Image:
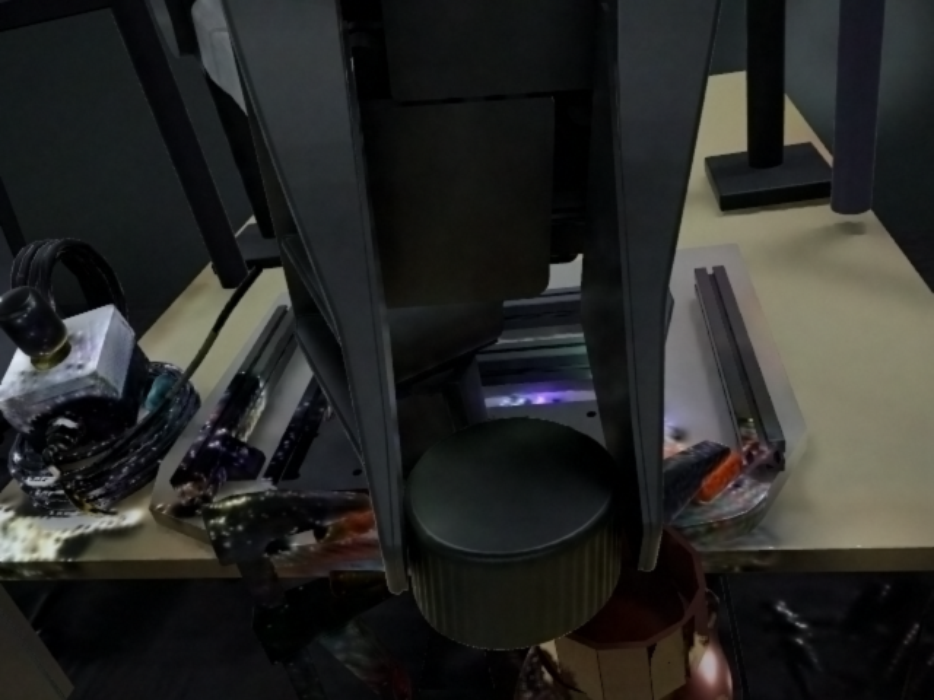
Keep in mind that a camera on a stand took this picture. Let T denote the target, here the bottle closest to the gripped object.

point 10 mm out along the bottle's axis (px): [610, 538]
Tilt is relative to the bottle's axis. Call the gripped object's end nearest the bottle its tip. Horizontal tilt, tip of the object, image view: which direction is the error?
Left
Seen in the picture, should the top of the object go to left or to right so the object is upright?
left
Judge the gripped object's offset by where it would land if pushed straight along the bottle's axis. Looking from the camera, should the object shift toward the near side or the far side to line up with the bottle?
Far side
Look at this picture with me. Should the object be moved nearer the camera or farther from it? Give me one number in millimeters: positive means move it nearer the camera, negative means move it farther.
-5.7 mm
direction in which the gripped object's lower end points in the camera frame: [0.06, 0.87, 0.48]
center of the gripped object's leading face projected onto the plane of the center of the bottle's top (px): [527, 612]
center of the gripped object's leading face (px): [518, 570]
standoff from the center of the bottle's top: 11.5 mm
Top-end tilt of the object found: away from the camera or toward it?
The top end is tilted 2° away from the camera.
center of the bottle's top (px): [615, 576]
